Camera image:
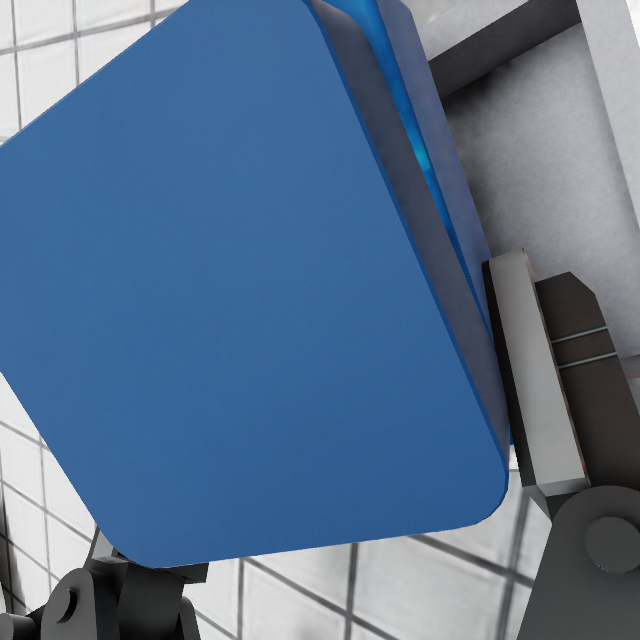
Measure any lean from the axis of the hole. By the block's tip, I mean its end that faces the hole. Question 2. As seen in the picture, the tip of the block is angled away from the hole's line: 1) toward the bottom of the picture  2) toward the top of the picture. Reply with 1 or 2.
2

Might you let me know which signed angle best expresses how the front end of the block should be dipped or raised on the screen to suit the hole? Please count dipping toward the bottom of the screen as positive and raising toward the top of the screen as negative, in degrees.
+12.7°

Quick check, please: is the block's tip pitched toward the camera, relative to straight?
No

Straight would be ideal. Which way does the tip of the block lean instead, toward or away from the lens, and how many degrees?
Away from the lens, 14.1°

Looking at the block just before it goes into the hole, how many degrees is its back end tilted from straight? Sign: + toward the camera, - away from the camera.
+14.1°

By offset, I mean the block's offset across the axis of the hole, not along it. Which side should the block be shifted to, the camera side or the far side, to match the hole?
The camera side, 20.3 mm.

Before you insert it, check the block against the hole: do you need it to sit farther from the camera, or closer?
Closer

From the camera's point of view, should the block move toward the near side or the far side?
Toward the near side.
